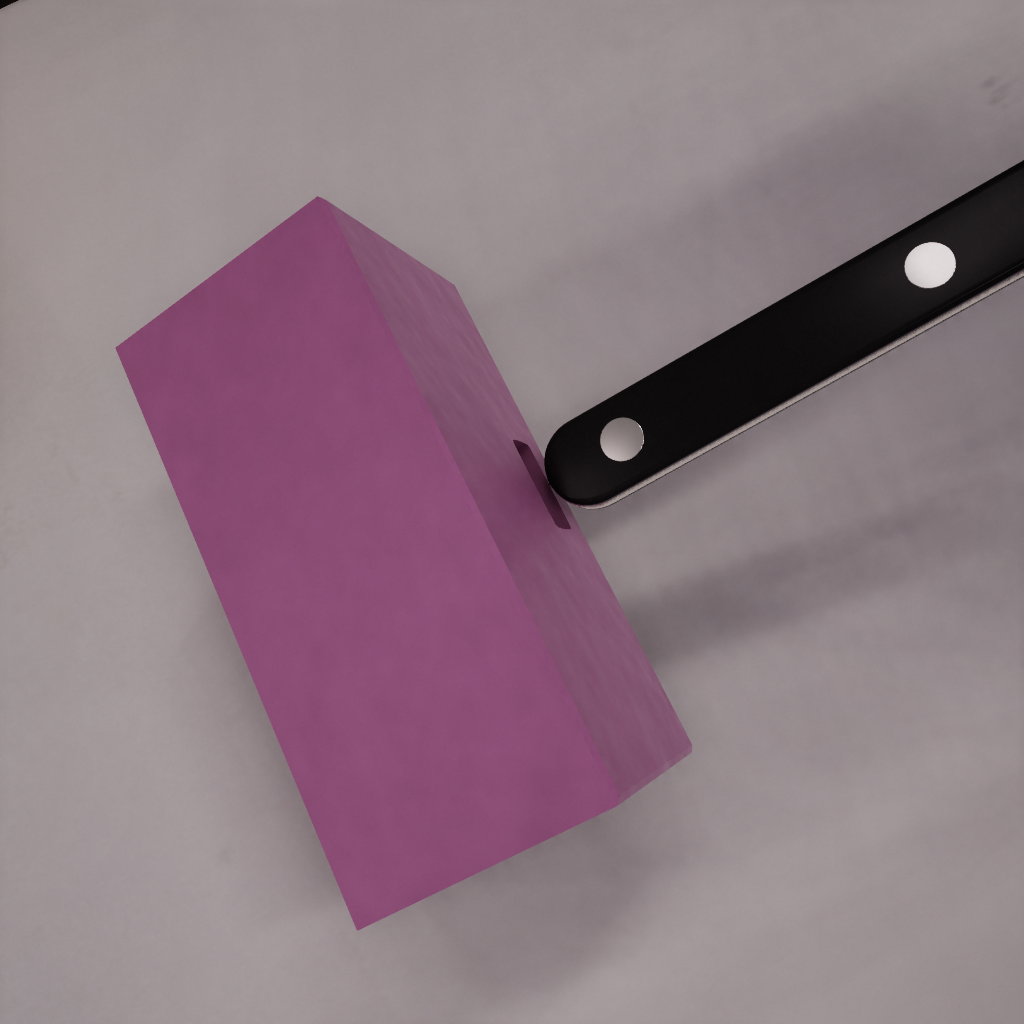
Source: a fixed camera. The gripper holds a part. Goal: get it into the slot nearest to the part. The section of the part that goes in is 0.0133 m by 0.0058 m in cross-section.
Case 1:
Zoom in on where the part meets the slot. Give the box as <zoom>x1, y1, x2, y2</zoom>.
<zoom>460, 230, 890, 660</zoom>
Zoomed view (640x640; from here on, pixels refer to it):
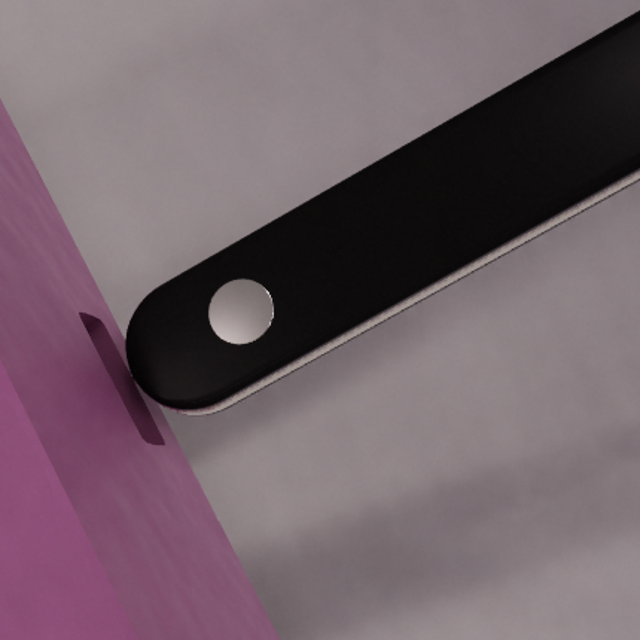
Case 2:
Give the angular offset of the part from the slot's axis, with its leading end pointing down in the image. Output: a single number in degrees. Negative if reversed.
-2
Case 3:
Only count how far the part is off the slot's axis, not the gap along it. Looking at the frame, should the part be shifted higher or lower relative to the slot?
Higher
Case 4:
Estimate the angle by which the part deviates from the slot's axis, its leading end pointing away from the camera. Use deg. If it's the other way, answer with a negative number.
-3
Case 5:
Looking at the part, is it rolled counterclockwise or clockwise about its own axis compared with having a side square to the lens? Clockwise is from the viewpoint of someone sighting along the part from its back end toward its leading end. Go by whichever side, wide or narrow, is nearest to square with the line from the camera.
Clockwise
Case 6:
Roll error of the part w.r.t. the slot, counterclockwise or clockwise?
Clockwise
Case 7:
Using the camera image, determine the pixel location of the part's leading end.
(136, 379)
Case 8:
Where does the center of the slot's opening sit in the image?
(122, 378)
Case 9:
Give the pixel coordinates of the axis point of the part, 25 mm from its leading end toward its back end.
(363, 252)
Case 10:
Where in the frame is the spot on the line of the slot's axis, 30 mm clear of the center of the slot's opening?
(393, 216)
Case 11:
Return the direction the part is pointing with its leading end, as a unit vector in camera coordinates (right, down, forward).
[-0.85, 0.48, 0.23]
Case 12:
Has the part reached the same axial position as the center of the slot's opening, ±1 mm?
Yes
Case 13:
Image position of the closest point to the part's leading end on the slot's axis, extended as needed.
(129, 374)
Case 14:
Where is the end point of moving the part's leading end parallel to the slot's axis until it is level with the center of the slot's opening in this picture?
(129, 383)
